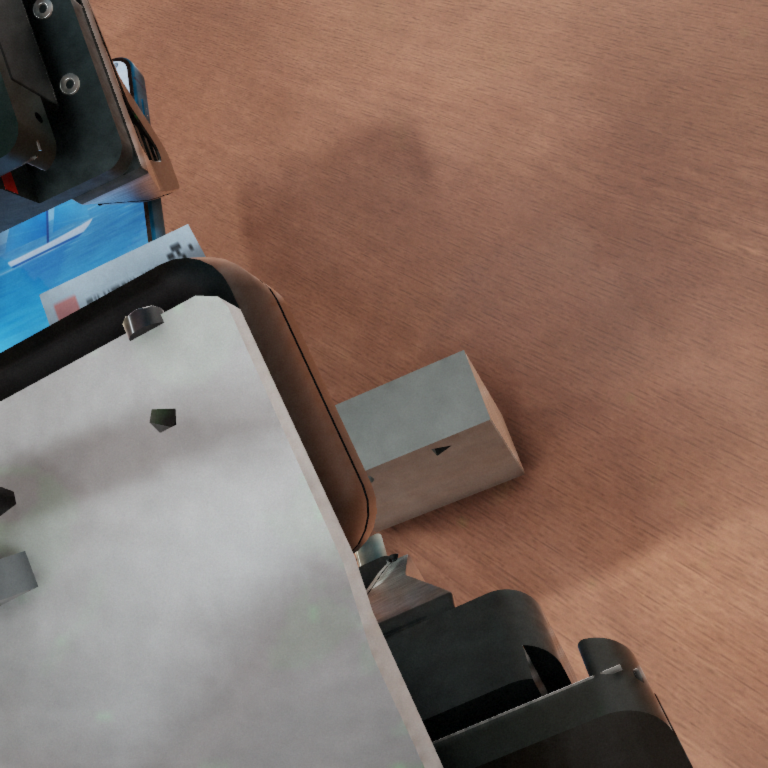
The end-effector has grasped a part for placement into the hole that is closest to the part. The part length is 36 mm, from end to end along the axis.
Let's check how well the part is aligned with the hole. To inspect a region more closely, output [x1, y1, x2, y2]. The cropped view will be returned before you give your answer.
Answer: [280, 440, 430, 590]
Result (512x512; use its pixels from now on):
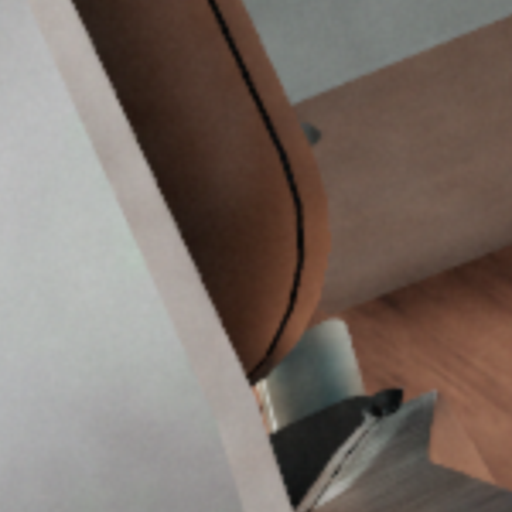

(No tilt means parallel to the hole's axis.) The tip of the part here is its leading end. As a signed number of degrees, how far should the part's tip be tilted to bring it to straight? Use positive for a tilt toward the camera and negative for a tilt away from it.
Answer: +13°

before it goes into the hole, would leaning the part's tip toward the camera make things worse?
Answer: no

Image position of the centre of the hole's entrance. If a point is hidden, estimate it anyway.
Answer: [250, 155]

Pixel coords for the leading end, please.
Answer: [297, 341]

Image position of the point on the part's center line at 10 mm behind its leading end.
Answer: [327, 451]

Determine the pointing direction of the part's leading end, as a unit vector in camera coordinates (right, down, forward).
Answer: [-0.25, -0.72, 0.65]

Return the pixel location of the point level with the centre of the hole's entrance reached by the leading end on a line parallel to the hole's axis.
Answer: [249, 165]

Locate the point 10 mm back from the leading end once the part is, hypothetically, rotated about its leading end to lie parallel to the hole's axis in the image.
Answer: [330, 461]

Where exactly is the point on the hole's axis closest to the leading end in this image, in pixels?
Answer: [299, 331]
